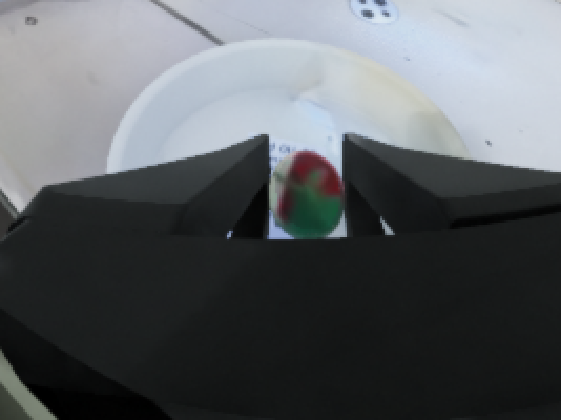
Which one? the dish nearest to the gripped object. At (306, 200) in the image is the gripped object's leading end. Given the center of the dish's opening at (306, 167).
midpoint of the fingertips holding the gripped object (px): (306, 156)
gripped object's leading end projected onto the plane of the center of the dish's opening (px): (304, 206)
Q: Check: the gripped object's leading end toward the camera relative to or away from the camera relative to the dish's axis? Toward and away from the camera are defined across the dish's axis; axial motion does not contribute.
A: toward
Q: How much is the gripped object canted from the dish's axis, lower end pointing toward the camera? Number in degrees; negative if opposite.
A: -11
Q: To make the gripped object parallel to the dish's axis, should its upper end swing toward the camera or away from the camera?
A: away
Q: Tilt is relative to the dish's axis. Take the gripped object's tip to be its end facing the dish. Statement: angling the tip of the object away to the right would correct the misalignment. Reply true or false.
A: false
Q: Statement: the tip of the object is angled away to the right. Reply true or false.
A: true
